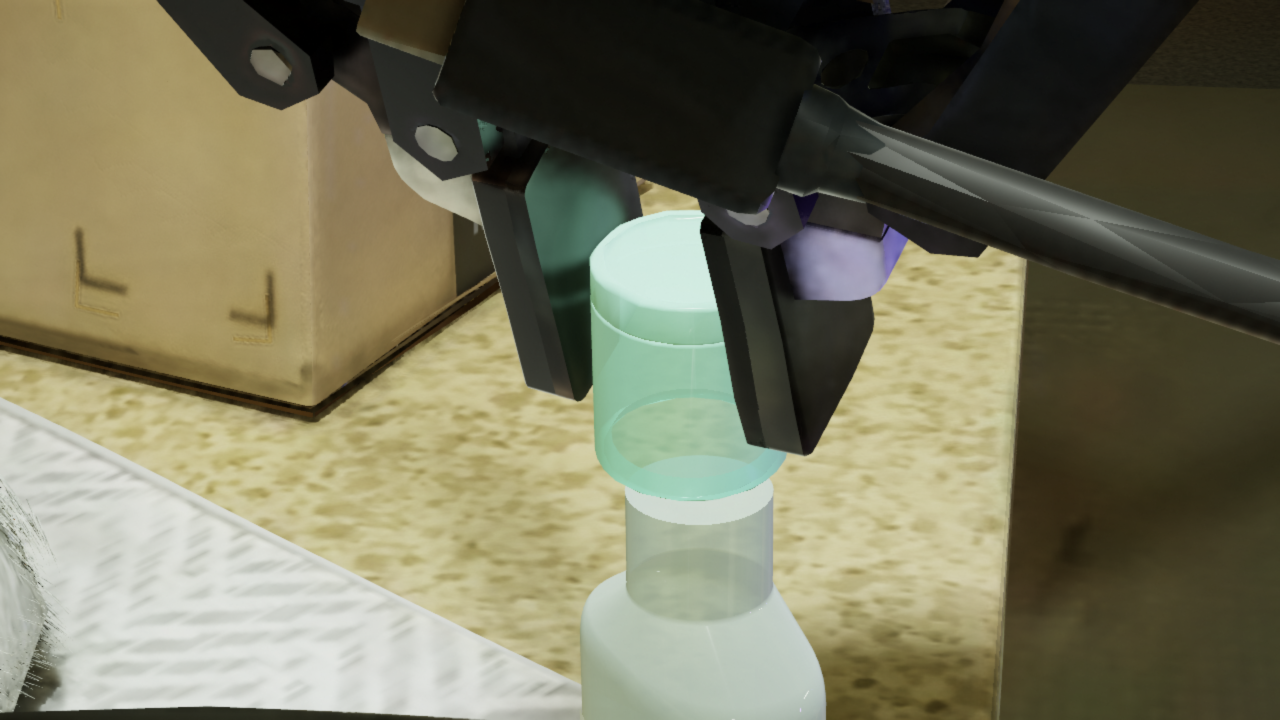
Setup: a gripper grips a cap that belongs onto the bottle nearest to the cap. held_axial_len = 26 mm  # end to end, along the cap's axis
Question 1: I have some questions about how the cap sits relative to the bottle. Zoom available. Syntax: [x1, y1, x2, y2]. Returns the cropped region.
[470, 100, 960, 590]
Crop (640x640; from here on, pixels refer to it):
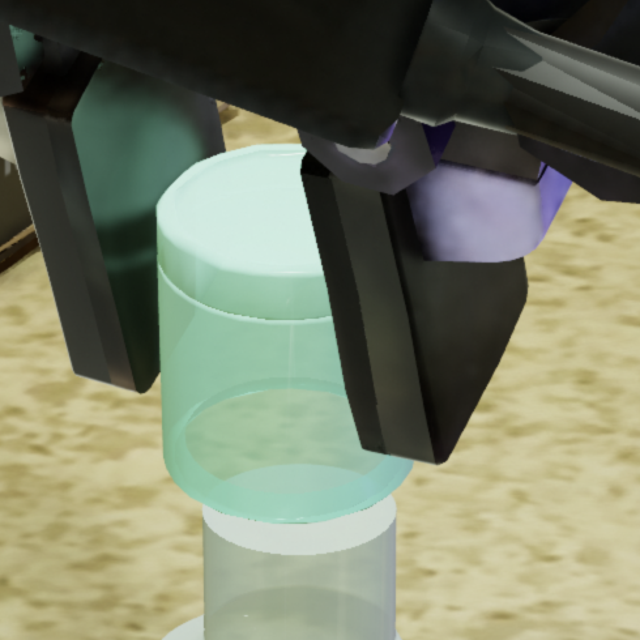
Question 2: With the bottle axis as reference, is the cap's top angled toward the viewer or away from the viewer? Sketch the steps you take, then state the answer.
Lower end at [289, 453]
20 mm back along its center line: [287, 260]
If it were straight, that would be at [287, 247]
The difference has a component of 11.4 px toward the viewer
At about 4.67 px/mm, that's 11.4 / 4.67 = 2.4 mm
Its top leans asin(2.4 / 20) = 7° that way, so its lower end points away from the viewer
=> Toward
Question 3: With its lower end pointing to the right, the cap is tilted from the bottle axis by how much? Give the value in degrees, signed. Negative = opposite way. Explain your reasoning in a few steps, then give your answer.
Lower end at [289, 453]
20 mm back along its center line: [287, 260]
If it were straight, that would be at [287, 247]
The difference has a component of 0.4 px to the right
At about 11.58 px/mm, that's 0.4 / 11.58 = 0.0 mm
Its top leans asin(0.0 / 20) = 0° that way
=> 0
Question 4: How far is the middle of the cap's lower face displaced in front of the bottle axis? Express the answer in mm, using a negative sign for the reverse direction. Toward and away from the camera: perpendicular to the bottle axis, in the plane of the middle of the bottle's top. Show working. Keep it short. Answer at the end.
Lower end at [289, 453], bottle at [299, 508]
Gap along the axis ≈ 6.4 mm
Pushed straight on, it lands at [289, 516]
Its miss has a component of 8.3 px toward the viewer
Scale that way ≈ 5.21 px/mm
Offset = 8.3 / 5.21 = 1.6 mm
=> 1.6
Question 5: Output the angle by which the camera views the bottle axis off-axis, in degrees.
62
